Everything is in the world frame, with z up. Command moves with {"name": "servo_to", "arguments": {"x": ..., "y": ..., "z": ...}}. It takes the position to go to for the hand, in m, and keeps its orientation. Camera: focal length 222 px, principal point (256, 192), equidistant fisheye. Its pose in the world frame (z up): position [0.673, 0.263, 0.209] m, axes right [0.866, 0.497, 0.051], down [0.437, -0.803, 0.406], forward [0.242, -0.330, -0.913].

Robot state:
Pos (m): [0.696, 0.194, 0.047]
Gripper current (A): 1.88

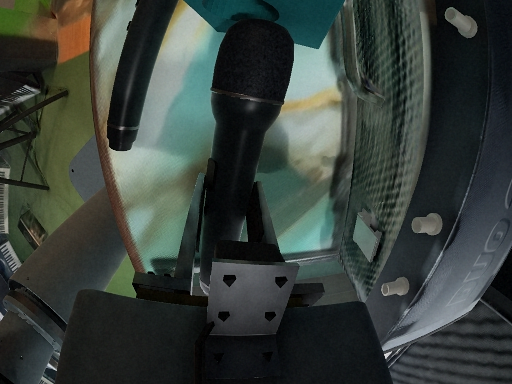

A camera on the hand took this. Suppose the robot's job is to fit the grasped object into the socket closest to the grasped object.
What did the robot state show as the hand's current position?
[0.696, 0.194, 0.047]

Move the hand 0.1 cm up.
{"name": "servo_to", "arguments": {"x": 0.696, "y": 0.194, "z": 0.048}}
